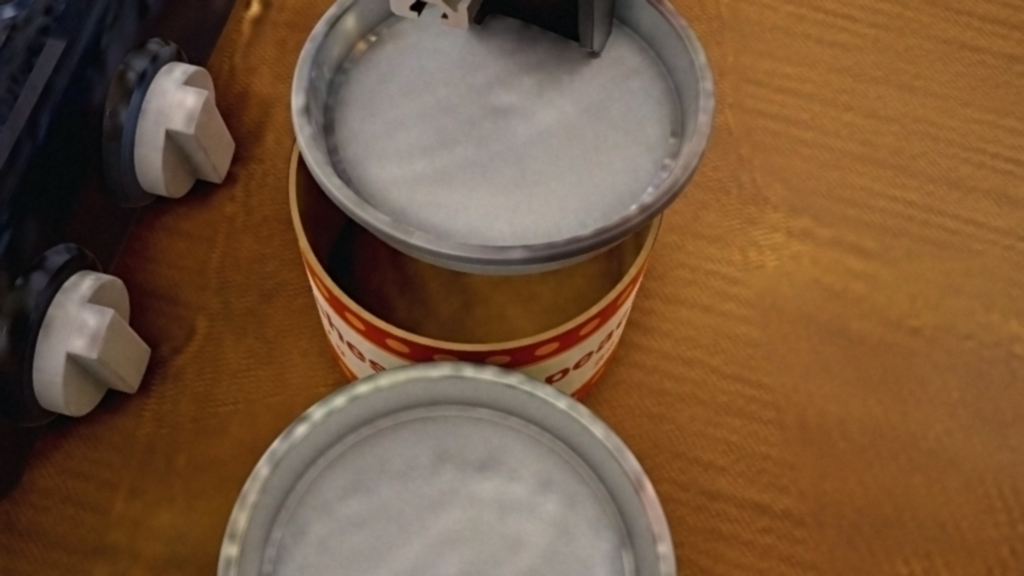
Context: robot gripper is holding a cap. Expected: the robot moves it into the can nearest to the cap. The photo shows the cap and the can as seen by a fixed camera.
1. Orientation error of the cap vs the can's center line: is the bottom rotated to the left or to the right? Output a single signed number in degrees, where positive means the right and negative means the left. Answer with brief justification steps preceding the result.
Bottom at [503, 123]
10 mm back along its center line: [503, 81]
If it were straight, that would be at [504, 90]
The difference has a component of 1.3 px to the left
At about 6.4 px/mm, that's 1.3 / 6.4 = 0.2 mm
Its top leans asin(0.2 / 10) = 1° that way, so its bottom points to the right
Answer: 1
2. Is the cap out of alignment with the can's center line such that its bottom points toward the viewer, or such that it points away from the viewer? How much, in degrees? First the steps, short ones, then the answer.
Bottom at [503, 123]
10 mm back along its center line: [503, 81]
If it were straight, that would be at [504, 90]
The difference has a component of 9.7 px away from the viewer
At about 5.49 px/mm, that's 9.7 / 5.49 = 1.8 mm
Its top leans asin(1.8 / 10) = 10° that way, so its bottom points toward the viewer
Answer: Toward, 10°
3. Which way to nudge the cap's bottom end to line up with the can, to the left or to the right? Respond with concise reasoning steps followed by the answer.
Bottom at [503, 123], can at [477, 175]
Gap along the axis ≈ 14.0 mm
Pushed straight in, it lands at [501, 164]
Its miss has a component of 22.7 px to the right
Scale that way ≈ 5.76 px/mm
Offset = 22.7 / 5.76 = 3.9 mm
Answer: Left
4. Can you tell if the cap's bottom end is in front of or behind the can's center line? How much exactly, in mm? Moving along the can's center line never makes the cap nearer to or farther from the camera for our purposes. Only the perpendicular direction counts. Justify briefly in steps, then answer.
Bottom at [503, 123], can at [477, 175]
Gap along the axis ≈ 14.0 mm
Pushed straight in, it lands at [501, 164]
Its miss has a component of 11.6 px away from the viewer
Scale that way ≈ 5.09 px/mm
Offset = 11.6 / 5.09 = 2.3 mm
Answer: Behind, 2.3 mm
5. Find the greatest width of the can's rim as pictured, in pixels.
363 px
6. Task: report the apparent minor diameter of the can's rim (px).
320 px
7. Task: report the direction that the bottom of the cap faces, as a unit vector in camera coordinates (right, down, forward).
[-0.02, 0.54, 0.84]
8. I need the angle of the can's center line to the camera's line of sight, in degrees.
28°
